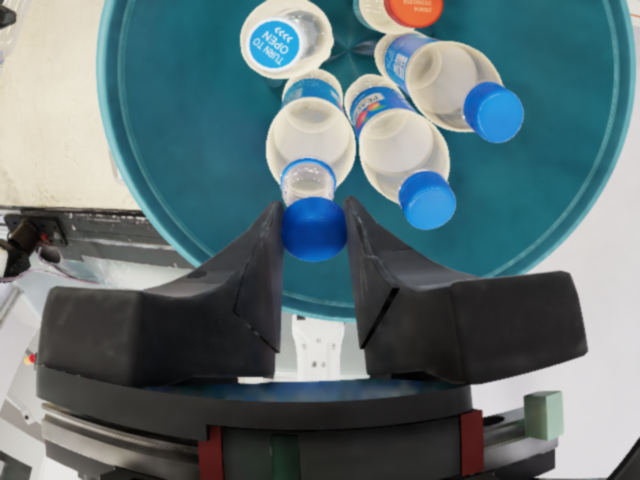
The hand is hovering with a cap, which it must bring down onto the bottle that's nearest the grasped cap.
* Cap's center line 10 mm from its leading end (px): (314,237)
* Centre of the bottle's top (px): (307,197)
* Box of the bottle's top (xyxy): [283, 176, 331, 216]
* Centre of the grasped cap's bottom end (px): (314,222)
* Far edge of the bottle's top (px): (307,216)
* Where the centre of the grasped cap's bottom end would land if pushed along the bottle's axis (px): (314,201)
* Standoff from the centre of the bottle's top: 18 mm

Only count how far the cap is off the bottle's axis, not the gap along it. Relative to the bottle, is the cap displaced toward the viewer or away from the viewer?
Away from the viewer

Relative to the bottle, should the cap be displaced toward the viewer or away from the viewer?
Toward the viewer
